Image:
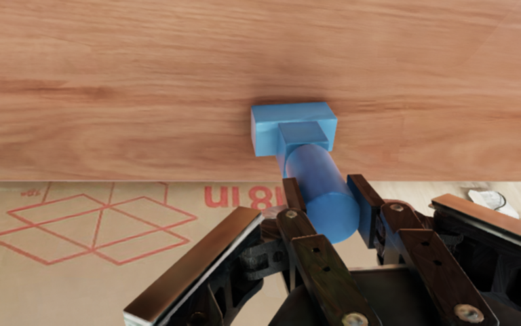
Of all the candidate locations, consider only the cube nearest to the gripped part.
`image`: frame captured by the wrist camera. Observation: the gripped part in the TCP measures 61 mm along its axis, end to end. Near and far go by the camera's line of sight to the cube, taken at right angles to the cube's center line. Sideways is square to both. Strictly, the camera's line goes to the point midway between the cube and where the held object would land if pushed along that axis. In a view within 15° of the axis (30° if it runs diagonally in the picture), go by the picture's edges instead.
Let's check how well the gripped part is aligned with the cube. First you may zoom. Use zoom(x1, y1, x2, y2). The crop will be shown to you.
zoom(220, 90, 410, 280)
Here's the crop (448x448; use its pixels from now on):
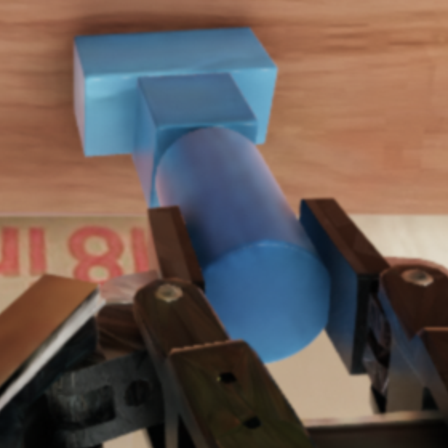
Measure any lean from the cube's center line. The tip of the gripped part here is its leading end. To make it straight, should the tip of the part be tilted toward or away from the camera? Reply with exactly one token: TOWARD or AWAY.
TOWARD
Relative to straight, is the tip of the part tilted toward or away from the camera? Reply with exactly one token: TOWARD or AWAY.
AWAY
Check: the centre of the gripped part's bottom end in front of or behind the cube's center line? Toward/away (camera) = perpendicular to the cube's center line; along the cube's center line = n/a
in front
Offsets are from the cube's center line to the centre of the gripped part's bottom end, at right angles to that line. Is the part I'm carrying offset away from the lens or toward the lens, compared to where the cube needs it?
It's offset toward the lens.
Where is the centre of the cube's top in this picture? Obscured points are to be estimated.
(203, 170)
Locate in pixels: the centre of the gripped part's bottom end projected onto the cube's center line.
(209, 185)
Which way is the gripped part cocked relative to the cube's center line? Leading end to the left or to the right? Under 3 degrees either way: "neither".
neither
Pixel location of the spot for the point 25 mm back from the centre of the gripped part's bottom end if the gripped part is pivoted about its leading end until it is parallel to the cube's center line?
(236, 238)
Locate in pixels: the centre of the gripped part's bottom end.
(209, 177)
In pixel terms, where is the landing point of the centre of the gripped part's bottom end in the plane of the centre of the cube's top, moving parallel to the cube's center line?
(203, 162)
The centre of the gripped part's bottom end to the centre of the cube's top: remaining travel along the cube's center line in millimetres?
7.0 mm
